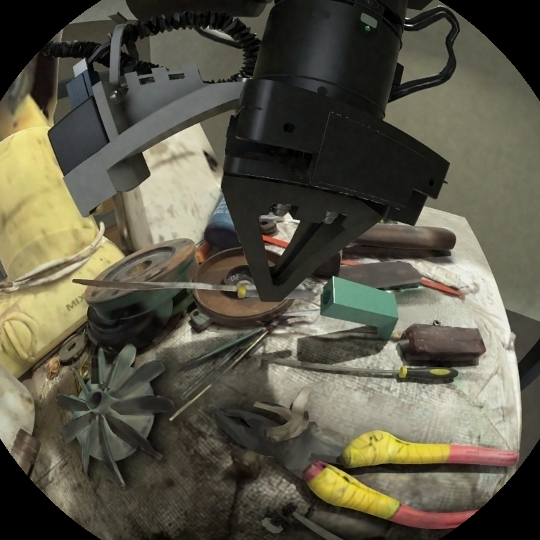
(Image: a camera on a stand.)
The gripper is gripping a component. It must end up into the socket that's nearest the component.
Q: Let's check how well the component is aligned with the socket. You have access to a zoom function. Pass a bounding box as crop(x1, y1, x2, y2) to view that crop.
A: crop(270, 250, 370, 350)
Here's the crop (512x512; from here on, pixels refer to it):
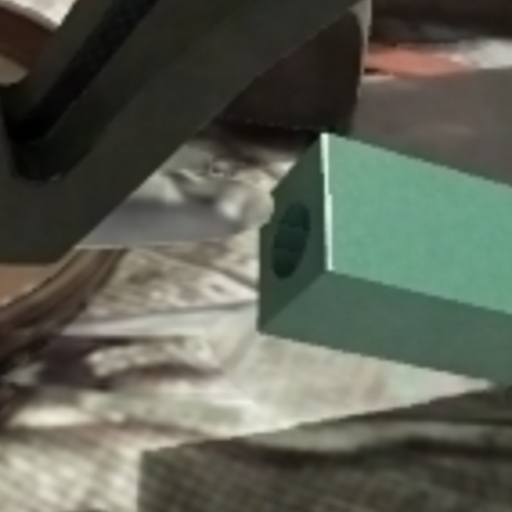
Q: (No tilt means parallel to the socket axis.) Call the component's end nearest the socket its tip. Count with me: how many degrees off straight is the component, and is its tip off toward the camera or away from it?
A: 6 degrees, away from the camera.
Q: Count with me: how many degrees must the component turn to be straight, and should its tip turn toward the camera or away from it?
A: 6 degrees, toward the camera.
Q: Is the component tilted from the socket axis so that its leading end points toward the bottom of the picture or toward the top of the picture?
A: Up
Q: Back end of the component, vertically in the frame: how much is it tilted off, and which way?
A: 13°, down
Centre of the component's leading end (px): (267, 206)
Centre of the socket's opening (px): (290, 239)
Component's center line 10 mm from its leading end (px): (197, 206)
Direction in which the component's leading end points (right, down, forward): [0.97, 0.03, 0.25]
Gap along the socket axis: 4 mm
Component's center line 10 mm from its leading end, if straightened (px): (197, 188)
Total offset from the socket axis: 4 mm
